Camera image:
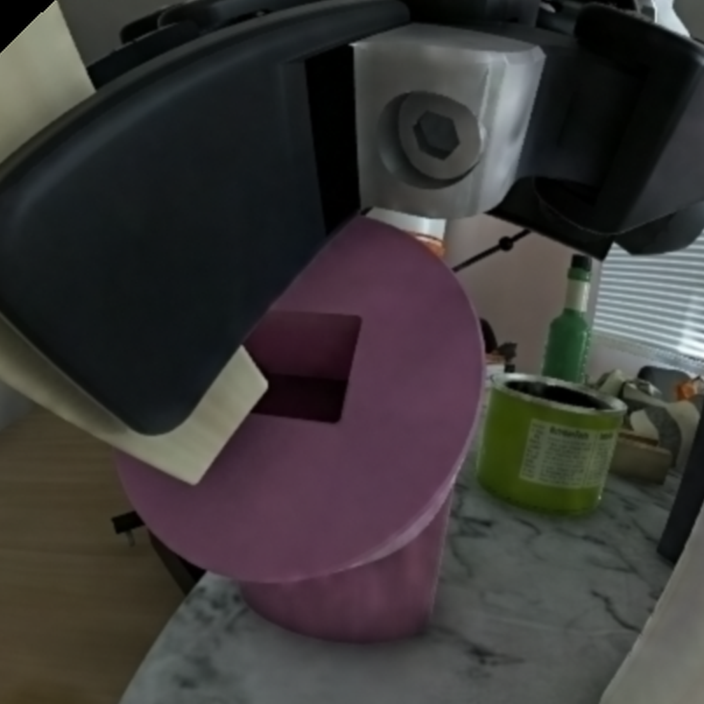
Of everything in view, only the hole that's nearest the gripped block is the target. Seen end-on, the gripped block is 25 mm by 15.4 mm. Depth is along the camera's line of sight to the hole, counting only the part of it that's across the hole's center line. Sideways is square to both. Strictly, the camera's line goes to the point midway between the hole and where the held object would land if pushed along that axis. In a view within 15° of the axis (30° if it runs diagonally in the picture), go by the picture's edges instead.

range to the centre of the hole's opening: 6.9 cm

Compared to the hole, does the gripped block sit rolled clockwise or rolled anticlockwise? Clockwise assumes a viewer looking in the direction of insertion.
clockwise

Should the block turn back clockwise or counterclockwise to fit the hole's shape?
counterclockwise

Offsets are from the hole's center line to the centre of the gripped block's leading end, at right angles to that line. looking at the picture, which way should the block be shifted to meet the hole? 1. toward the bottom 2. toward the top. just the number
2
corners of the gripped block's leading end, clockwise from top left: [164, 311], [272, 386], [197, 489], [101, 391]
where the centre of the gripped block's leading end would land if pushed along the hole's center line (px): [221, 421]
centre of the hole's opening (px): [269, 359]
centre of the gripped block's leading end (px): [174, 388]

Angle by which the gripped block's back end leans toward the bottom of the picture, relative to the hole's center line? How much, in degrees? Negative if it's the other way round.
-4
